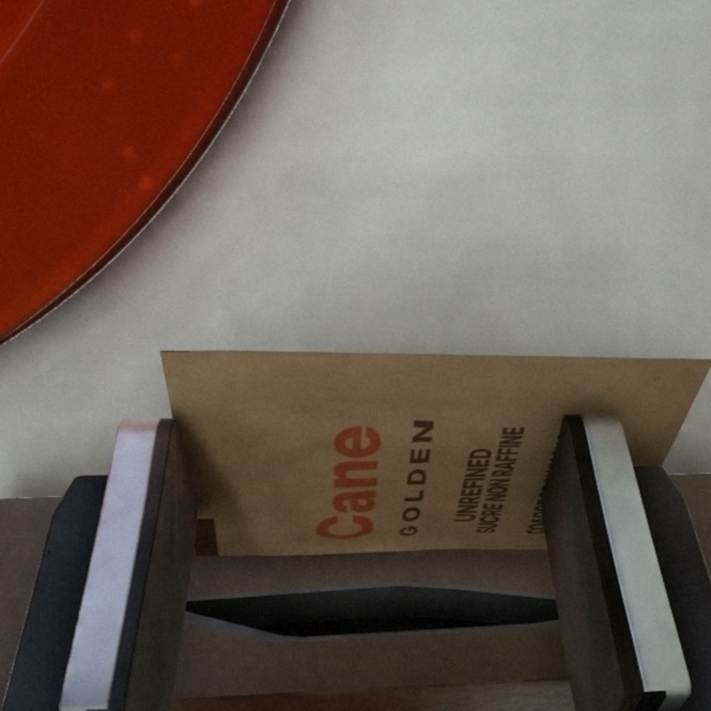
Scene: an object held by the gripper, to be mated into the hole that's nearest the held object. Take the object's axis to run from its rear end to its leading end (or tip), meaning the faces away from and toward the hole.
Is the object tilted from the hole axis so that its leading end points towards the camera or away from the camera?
towards

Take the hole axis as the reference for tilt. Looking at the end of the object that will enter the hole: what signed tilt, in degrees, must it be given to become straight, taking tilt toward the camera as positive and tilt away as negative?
-2°

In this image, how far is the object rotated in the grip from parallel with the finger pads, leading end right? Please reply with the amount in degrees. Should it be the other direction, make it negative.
-2

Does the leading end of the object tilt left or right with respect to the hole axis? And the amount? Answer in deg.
1° left

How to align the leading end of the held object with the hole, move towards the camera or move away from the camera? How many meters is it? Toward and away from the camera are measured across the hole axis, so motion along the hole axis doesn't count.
0.002 m towards

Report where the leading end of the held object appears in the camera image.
[413, 550]

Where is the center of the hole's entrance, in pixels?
[403, 607]

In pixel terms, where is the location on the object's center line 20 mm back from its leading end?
[425, 470]

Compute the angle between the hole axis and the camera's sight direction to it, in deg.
26

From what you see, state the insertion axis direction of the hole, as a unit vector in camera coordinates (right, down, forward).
[-0.05, 0.68, 0.73]

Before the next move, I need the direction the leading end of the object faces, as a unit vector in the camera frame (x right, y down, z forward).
[-0.06, 0.71, 0.71]

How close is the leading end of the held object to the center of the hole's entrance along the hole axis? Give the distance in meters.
0.014 m

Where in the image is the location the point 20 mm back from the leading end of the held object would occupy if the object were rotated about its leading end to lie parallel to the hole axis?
[423, 475]

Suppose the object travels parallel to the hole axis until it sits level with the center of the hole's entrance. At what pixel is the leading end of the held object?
[408, 594]

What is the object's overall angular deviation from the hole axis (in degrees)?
2

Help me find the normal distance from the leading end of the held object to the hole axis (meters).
0.002
